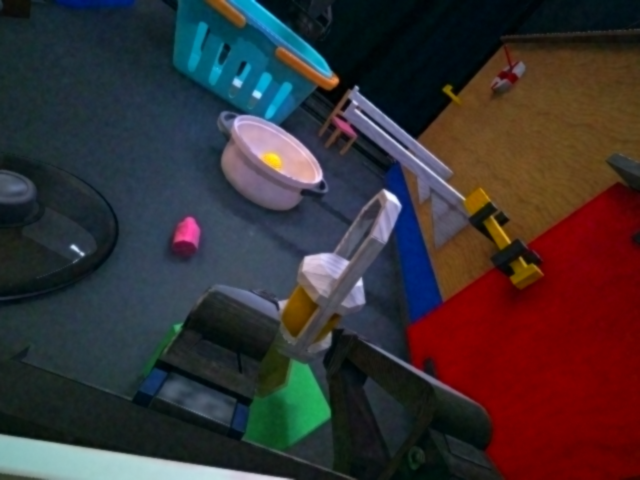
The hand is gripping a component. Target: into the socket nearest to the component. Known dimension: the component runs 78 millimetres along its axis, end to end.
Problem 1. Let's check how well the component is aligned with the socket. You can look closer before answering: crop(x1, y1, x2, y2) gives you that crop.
crop(170, 130, 520, 480)
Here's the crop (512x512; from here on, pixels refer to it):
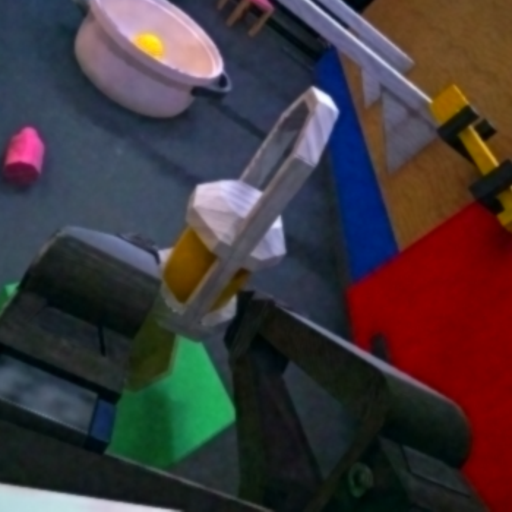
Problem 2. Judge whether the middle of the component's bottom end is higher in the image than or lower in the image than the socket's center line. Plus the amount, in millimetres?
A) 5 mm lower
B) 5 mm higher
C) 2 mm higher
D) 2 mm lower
A
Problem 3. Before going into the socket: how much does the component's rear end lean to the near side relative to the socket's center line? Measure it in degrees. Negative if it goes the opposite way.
-5
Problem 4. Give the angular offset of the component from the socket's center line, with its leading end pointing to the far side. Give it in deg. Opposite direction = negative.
-5
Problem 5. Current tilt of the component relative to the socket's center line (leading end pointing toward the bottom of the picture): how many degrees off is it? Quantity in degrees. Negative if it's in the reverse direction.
10
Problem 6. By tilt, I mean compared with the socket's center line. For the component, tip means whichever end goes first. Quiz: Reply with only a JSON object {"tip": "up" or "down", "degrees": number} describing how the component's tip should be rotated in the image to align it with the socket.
{"tip": "up", "degrees": 10}
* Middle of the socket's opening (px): (130, 329)
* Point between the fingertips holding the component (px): (191, 270)
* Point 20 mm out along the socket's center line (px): (158, 303)
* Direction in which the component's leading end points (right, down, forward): [-0.49, 0.78, 0.40]
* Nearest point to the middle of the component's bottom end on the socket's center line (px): (174, 288)
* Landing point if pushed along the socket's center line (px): (139, 339)
